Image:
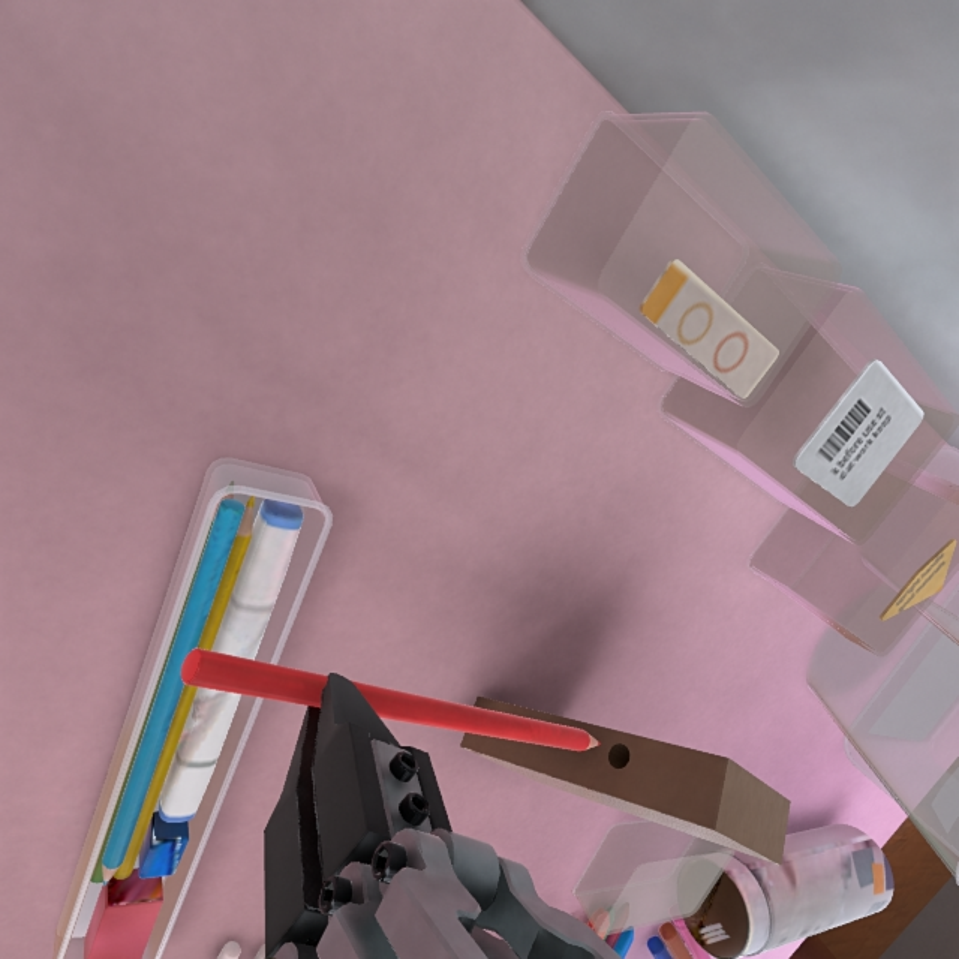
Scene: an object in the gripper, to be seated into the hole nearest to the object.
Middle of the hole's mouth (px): [619, 756]
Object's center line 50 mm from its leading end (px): [521, 728]

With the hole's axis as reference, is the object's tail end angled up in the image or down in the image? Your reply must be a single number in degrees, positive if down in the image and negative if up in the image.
9.4

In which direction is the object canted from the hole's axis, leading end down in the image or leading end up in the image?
Up

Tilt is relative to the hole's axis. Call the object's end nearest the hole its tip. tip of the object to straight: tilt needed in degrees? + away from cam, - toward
-5.1°

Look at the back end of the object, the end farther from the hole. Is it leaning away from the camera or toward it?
Toward it

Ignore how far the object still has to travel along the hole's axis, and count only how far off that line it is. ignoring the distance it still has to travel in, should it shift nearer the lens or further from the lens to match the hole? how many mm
nearer the lens, 5 mm

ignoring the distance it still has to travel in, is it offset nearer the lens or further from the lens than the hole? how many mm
further from the lens, 5 mm
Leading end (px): [599, 743]
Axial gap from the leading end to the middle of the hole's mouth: 0.7 cm
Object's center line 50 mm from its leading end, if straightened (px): [522, 699]
